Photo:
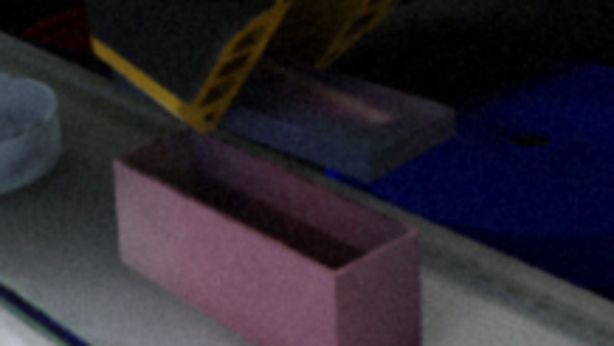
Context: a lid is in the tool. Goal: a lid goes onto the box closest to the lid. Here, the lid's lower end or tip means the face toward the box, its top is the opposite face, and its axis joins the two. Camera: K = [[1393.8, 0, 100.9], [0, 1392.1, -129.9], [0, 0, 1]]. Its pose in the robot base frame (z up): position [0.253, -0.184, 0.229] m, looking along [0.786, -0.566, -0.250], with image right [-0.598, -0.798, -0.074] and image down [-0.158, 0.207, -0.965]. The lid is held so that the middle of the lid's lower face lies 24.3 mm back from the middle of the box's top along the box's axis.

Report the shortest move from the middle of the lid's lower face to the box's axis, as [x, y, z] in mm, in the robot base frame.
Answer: [2.0, 6.6, 0.0]
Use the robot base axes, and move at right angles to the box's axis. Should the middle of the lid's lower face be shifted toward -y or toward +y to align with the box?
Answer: +y
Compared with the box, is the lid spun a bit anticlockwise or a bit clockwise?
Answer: anticlockwise
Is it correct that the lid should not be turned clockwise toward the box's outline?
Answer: No
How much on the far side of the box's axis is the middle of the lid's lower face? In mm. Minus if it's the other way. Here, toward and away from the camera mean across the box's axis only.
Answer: +2.9
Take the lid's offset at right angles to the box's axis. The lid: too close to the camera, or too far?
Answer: Too far
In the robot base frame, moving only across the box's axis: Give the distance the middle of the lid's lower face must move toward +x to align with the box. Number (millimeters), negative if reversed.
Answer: +2.0
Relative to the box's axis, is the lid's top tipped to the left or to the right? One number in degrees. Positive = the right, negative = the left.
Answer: -1
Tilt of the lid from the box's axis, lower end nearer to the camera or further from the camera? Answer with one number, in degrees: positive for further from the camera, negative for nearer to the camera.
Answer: -1
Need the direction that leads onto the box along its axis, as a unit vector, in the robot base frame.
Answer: [0.00, 0.00, -1.00]
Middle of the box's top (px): x=255, y=192
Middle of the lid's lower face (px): x=273, y=109
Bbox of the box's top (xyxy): [109, 124, 423, 277]
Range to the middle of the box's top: 41.3 cm
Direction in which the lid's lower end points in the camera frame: [0.08, 0.97, 0.24]
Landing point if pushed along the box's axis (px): x=277, y=186
